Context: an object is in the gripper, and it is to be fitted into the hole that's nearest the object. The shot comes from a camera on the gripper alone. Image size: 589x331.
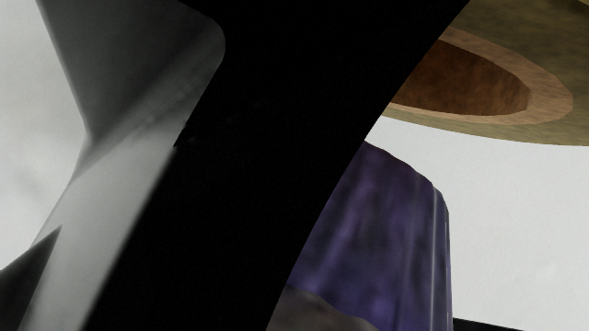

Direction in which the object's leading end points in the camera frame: [0.43, -0.88, 0.20]
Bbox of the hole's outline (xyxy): [241, 10, 533, 116]
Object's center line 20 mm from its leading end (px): (291, 292)
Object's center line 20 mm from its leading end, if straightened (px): (312, 298)
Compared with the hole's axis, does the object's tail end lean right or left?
Left
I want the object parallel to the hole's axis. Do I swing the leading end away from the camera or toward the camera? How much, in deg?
Toward, 10.9°
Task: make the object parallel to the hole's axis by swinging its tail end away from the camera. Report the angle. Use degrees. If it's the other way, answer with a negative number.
10.9
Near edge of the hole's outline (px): (394, 26)
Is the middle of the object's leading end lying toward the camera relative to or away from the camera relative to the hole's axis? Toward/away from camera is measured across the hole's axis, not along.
Toward
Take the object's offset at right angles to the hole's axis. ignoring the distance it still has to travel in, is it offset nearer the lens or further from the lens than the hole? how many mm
nearer the lens, 2.5 mm
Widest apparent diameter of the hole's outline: 302 px
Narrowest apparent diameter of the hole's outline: 75 px
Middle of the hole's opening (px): (380, 71)
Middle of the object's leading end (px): (351, 163)
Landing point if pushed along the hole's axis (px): (379, 67)
